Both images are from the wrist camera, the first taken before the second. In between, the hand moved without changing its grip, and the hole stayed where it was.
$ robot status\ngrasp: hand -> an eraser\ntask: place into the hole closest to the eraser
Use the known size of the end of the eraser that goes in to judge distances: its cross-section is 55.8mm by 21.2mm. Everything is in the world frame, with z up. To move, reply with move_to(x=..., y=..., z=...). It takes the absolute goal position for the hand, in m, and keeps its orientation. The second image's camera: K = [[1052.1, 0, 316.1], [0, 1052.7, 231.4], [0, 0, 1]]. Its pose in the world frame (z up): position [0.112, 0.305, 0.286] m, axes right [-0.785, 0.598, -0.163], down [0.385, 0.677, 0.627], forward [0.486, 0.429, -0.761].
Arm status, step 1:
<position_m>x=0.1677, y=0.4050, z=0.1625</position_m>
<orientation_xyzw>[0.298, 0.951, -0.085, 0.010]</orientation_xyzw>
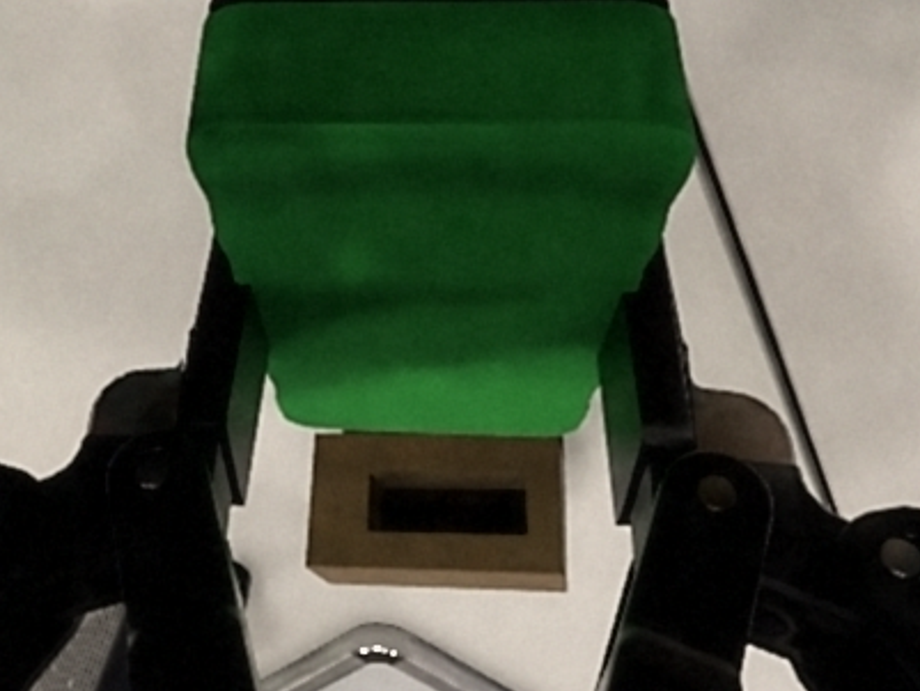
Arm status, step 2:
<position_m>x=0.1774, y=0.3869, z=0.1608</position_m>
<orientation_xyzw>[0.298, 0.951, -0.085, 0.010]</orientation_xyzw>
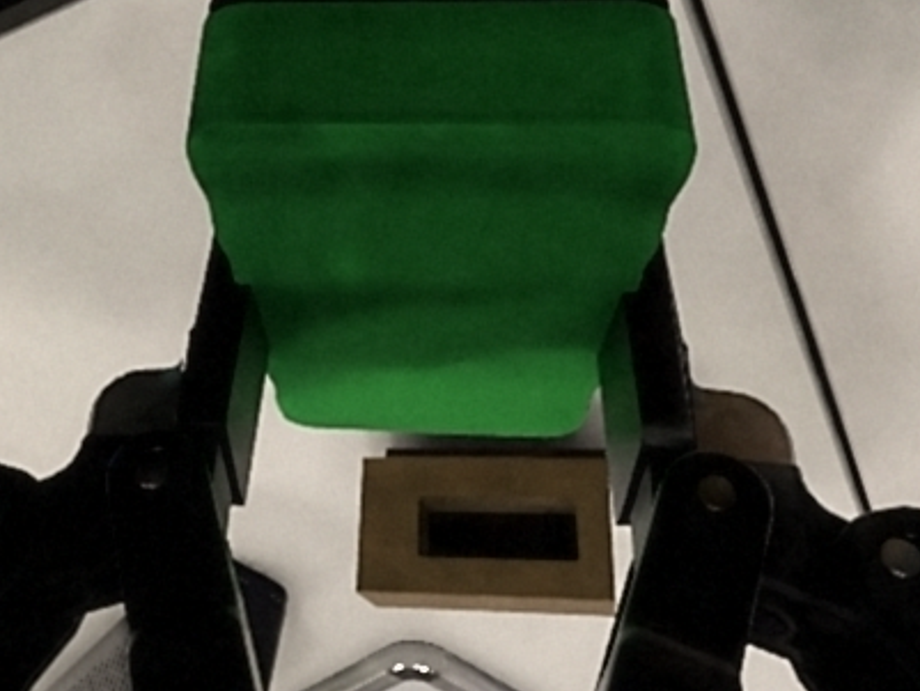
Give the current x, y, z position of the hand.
x=0.1774, y=0.3869, z=0.1608
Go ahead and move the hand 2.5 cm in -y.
move_to(x=0.1774, y=0.3619, z=0.1608)
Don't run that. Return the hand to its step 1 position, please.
move_to(x=0.1677, y=0.4050, z=0.1625)
